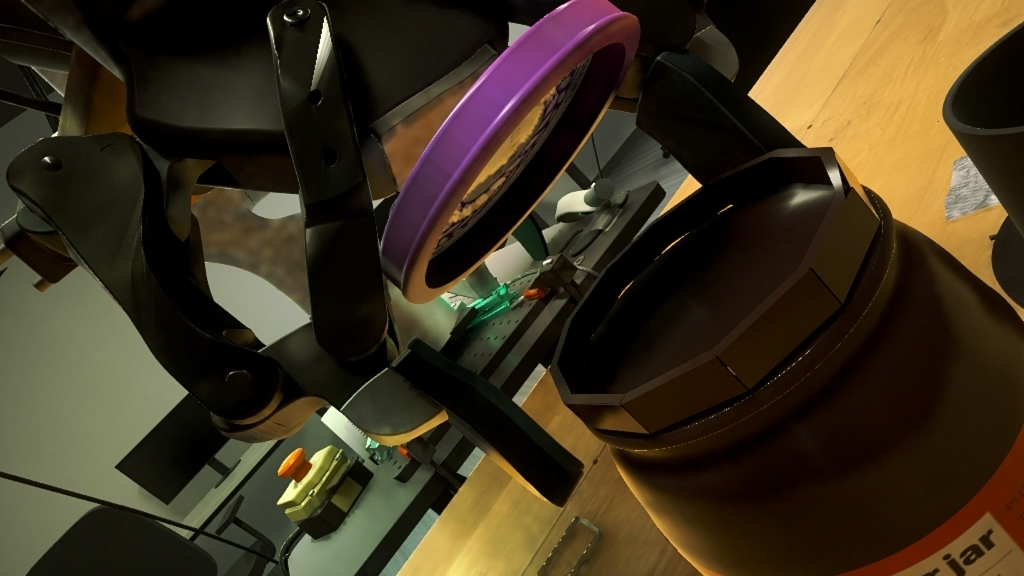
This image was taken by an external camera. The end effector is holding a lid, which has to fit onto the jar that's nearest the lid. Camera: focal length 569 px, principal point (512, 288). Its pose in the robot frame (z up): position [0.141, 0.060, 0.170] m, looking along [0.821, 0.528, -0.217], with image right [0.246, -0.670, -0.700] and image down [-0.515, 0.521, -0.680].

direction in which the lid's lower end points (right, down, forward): [0.75, 0.65, -0.09]
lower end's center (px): (527, 176)
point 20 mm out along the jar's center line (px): (599, 186)

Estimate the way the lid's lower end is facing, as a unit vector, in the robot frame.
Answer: [-0.22, -0.21, -0.95]
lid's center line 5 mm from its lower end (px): (507, 160)

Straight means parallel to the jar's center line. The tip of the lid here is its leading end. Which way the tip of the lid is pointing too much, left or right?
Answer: It points too much to the right.

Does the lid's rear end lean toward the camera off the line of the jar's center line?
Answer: no

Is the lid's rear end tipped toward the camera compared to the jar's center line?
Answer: no
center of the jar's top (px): (676, 268)

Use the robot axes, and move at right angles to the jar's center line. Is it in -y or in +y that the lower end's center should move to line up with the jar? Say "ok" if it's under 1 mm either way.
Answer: -y
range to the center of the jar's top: 10.3 cm

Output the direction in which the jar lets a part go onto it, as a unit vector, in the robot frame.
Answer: [0.00, 0.00, -1.00]
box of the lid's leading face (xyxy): [407, 17, 642, 306]

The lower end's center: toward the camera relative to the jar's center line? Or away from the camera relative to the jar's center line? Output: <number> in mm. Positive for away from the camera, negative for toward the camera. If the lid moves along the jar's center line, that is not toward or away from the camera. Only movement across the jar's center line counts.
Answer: 17.2

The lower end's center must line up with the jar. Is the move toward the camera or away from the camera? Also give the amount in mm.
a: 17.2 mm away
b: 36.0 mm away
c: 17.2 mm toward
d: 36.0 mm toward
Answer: c
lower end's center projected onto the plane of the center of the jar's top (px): (621, 274)
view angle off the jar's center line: 68°
